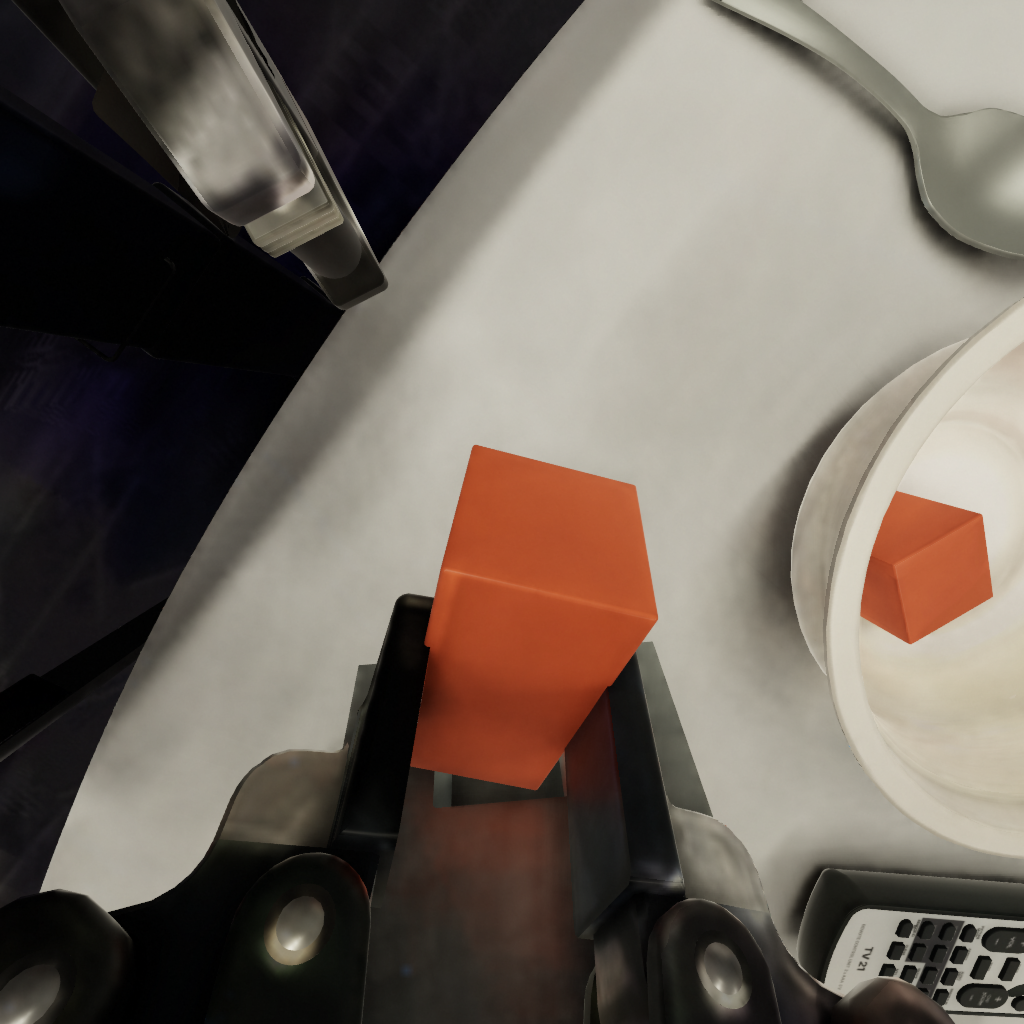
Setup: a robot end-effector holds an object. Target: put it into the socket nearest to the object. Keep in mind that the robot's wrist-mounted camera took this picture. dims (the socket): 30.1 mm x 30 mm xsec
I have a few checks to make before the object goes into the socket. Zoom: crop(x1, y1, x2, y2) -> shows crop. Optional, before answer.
crop(220, 400, 700, 880)
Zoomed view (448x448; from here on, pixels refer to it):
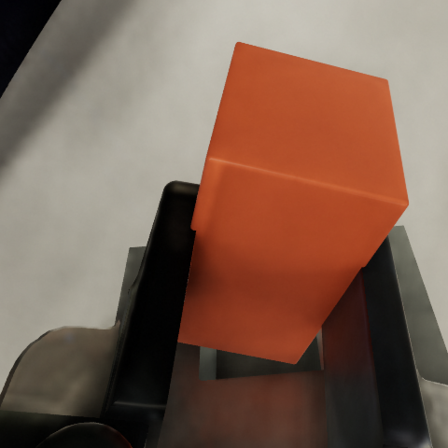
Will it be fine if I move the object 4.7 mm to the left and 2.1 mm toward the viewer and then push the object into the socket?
Not yet. That move goes the wrong way. Tilt the object's back end 15.4° to the left and 5.0° away from the viewer, pivoting on its leading end. Roll it 8.6° anticlockwise, as seen from its back end. Shift the object 4.7 mm to the right and 2.1 mm toward the viewer. Then guide it straight in.
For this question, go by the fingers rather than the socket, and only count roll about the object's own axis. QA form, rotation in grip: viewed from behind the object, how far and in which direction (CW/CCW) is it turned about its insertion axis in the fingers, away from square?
2.6° CW
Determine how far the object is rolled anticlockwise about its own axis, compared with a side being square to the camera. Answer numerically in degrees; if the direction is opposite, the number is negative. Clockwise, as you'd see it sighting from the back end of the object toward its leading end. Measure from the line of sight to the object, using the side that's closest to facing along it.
13.4
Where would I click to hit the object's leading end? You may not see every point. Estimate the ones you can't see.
[240, 289]
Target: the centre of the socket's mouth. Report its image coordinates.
[262, 309]
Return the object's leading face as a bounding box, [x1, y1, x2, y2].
[165, 226, 301, 365]
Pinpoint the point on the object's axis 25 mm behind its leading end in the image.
[264, 231]
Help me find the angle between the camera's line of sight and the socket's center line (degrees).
27.9
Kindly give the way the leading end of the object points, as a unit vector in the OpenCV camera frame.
[-0.24, 0.73, 0.64]
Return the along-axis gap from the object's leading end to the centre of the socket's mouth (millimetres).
7.0
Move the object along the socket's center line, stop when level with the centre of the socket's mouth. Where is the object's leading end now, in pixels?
[242, 305]
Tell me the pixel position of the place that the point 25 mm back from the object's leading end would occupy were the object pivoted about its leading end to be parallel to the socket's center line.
[231, 225]
